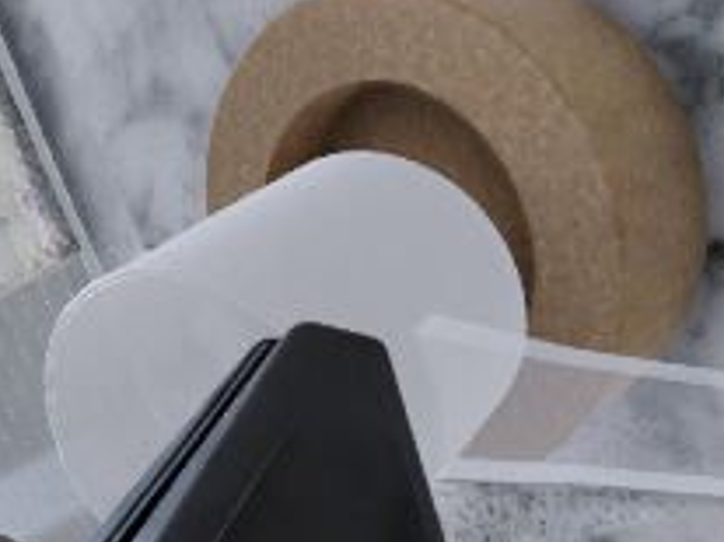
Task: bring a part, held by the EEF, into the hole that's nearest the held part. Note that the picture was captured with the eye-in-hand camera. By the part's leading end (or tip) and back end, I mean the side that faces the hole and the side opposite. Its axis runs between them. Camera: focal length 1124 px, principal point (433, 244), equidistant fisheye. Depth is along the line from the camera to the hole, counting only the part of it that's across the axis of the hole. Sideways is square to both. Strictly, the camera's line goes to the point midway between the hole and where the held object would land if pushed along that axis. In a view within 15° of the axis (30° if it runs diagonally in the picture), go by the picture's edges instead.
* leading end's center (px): (389, 293)
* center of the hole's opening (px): (387, 245)
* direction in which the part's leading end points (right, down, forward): [0.43, -0.35, 0.83]
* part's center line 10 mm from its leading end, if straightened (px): (346, 315)

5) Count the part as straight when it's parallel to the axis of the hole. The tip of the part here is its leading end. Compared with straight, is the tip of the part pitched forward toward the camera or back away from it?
The tip is pitched back away from the camera.

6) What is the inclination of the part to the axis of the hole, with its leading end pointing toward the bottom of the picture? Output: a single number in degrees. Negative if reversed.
-7.5

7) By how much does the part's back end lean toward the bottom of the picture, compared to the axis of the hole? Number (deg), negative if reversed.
+7.5
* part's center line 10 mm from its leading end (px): (356, 321)
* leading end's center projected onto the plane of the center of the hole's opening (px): (411, 282)

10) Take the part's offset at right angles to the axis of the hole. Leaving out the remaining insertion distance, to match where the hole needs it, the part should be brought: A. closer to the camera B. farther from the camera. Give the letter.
B
